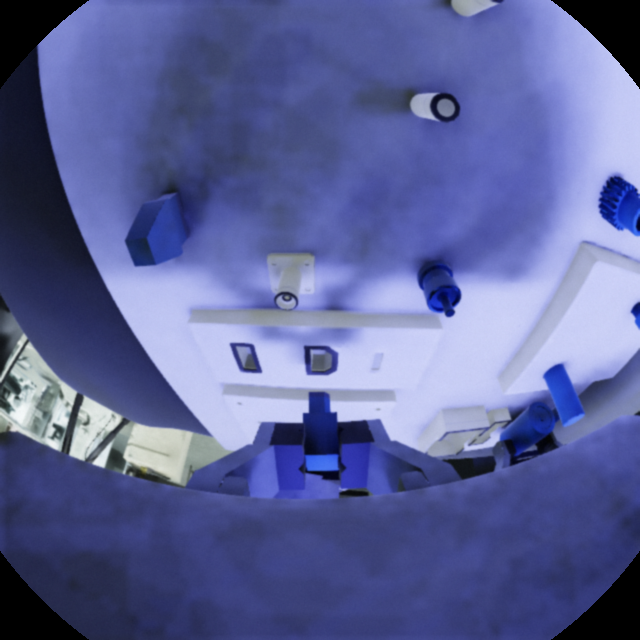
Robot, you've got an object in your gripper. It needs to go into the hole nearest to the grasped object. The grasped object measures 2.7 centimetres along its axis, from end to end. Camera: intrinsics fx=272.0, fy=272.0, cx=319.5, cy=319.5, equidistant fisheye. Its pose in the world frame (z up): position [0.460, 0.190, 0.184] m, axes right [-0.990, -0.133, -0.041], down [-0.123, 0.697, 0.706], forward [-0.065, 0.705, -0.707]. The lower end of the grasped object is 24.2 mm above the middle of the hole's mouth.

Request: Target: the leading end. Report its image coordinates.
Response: (319, 402)
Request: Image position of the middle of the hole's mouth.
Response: (321, 361)
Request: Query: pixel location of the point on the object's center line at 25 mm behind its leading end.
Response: (321, 459)
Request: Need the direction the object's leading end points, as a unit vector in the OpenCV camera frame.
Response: [-0.03, -0.68, 0.73]
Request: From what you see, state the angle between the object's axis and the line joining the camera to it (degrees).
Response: 60.5 degrees
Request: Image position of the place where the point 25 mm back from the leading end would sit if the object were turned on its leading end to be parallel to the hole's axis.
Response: (317, 459)
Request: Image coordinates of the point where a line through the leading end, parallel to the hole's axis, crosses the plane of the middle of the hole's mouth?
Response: (321, 356)
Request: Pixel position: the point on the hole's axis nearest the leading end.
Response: (319, 406)
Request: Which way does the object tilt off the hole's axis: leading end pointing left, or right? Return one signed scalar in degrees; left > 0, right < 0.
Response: +4.1
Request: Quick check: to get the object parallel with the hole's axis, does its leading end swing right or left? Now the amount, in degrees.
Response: Right, 4.1 degrees
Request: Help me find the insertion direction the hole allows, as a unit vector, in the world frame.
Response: [0.00, 0.00, -1.00]
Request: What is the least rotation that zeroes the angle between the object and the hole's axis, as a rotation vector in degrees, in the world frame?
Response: [-2, 4, 0]
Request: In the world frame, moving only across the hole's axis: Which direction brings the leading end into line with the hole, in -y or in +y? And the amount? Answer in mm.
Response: +y, 4.6 mm
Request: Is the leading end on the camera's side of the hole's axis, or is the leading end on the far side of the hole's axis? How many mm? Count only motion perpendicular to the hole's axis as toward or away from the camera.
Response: Camera's side, 4.6 mm
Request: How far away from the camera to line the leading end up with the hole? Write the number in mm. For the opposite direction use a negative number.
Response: +4.6
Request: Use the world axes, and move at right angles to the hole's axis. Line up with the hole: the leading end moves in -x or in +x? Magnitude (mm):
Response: -x, 0.3 mm
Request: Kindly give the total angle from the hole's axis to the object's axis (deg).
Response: 4.5 degrees
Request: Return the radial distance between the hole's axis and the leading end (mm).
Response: 4.6 mm
